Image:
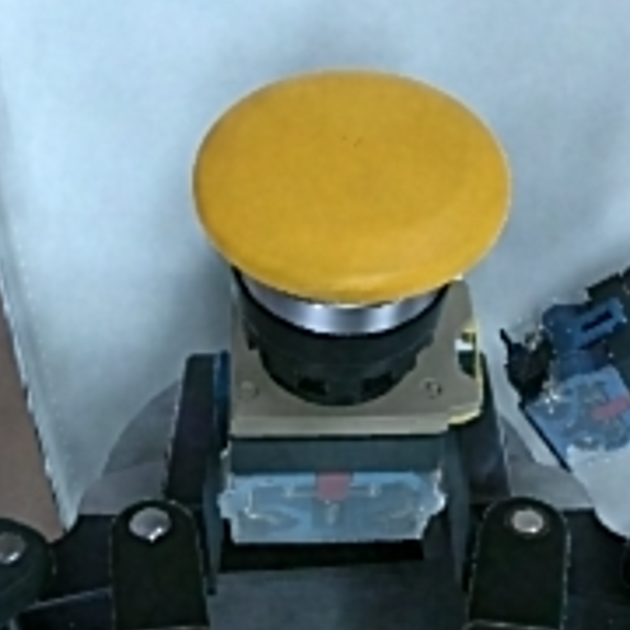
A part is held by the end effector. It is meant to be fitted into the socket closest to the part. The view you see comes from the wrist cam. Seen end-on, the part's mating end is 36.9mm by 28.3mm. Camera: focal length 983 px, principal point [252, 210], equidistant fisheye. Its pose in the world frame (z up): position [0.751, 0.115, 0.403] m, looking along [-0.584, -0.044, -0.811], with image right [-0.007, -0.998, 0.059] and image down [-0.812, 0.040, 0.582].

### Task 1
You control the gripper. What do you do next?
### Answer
Swing the part's tail end 9 degrees farther from the camera, pivoting on its leading end. Turn it 4 degrees counterclockwise, as seen from its tail end. Then push it straight in.
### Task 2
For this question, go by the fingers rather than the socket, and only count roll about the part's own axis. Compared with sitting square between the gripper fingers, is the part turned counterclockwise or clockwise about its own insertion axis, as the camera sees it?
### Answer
Counterclockwise
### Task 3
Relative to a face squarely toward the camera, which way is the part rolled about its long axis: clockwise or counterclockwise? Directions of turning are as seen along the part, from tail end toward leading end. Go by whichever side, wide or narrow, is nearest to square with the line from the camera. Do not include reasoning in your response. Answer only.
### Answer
Counterclockwise
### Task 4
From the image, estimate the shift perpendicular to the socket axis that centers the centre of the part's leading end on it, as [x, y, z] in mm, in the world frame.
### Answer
[0.0, -0.3, 0.4]
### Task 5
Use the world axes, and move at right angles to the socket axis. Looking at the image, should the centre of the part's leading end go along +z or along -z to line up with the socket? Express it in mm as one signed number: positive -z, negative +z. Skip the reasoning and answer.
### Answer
-0.4
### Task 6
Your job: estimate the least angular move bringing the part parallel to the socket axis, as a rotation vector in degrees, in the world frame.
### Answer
[0, 9, -1]
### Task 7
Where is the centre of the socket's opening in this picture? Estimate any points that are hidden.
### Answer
[324, 495]
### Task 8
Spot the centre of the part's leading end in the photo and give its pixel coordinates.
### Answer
[324, 478]
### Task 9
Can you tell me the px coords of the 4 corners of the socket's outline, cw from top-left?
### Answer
[212, 436], [417, 425], [448, 557], [217, 573]
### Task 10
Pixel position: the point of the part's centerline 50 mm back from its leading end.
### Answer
[338, 303]
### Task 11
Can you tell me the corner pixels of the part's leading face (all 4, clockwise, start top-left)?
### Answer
[236, 414], [405, 412], [418, 545], [233, 548]
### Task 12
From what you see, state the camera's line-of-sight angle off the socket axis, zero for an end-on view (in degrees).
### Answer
38 degrees
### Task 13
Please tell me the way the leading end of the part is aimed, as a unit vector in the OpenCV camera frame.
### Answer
[0.02, 0.71, 0.71]
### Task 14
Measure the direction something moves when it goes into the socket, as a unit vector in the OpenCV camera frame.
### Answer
[0.01, 0.81, 0.58]
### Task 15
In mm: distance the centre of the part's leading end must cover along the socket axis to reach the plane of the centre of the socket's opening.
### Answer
4.6 mm
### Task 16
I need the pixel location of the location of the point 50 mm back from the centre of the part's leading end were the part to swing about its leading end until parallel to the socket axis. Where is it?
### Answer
[338, 263]
